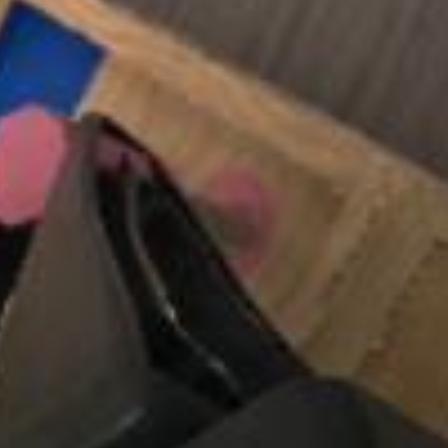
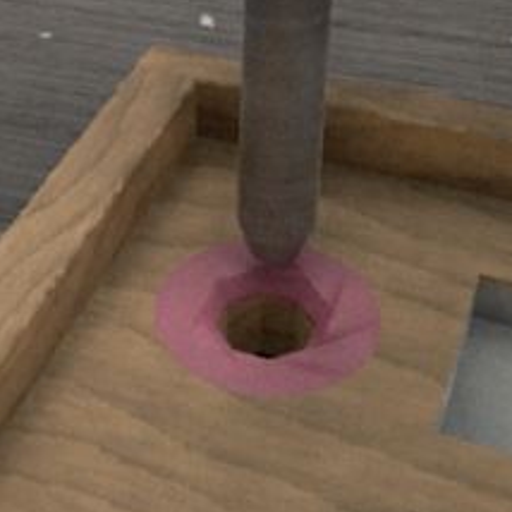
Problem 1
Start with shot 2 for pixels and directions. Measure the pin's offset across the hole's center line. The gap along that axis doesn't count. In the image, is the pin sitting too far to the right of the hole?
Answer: Yes

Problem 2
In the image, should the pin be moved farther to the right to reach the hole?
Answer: No

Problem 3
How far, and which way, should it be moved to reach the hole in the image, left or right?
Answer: 0.6 mm left

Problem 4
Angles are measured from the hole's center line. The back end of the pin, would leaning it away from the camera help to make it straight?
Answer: No

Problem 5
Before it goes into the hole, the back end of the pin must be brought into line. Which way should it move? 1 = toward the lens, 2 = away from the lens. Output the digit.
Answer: 1

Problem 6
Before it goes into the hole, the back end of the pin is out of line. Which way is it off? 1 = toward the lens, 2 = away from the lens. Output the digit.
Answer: 2

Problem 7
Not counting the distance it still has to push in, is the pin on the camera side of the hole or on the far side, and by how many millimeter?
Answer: On the far side, 6.9 mm.
